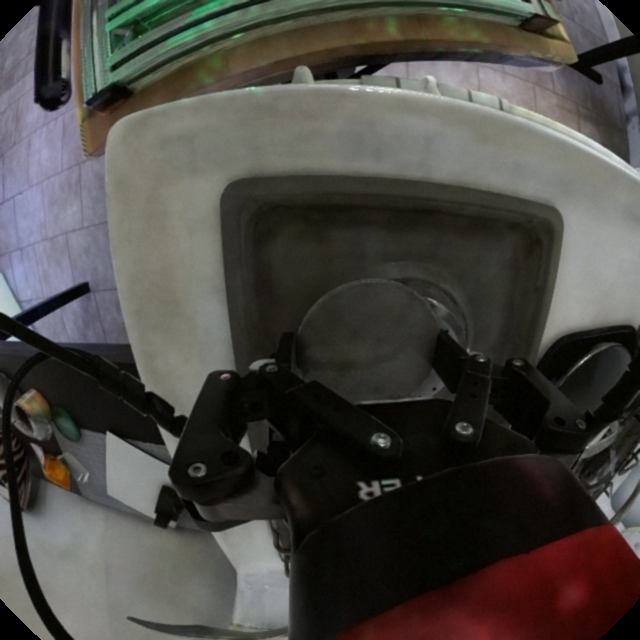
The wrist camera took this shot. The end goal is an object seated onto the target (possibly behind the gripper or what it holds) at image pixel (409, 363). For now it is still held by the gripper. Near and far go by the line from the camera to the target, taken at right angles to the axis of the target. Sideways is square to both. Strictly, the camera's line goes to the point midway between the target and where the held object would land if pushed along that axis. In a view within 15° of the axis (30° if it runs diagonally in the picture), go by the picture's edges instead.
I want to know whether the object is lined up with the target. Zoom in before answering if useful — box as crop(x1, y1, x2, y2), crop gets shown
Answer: crop(200, 160, 560, 520)
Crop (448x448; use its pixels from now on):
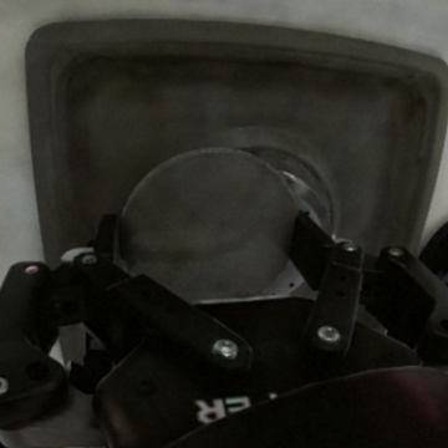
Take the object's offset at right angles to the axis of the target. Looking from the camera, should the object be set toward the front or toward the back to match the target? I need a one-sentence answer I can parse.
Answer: It should be set toward the back.
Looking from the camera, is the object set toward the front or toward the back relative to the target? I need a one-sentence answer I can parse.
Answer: It is set toward the front.
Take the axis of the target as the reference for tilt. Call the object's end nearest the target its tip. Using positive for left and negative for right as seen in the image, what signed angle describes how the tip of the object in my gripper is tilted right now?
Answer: 2°
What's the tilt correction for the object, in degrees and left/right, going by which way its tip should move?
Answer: 2° right
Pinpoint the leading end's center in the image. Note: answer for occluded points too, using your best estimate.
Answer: [211, 236]
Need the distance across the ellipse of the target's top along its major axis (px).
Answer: 133 px
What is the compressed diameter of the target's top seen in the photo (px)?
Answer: 108 px
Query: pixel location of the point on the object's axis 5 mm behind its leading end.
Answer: [213, 242]
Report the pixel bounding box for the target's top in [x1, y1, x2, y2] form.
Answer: [194, 189, 322, 305]
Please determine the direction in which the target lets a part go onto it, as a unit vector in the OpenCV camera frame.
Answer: [0.00, -0.38, 0.93]
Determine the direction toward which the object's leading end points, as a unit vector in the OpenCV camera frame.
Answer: [-0.04, -0.36, 0.93]
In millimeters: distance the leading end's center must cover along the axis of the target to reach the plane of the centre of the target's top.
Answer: 9 mm
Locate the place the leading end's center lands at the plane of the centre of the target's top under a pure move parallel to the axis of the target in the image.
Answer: [208, 228]
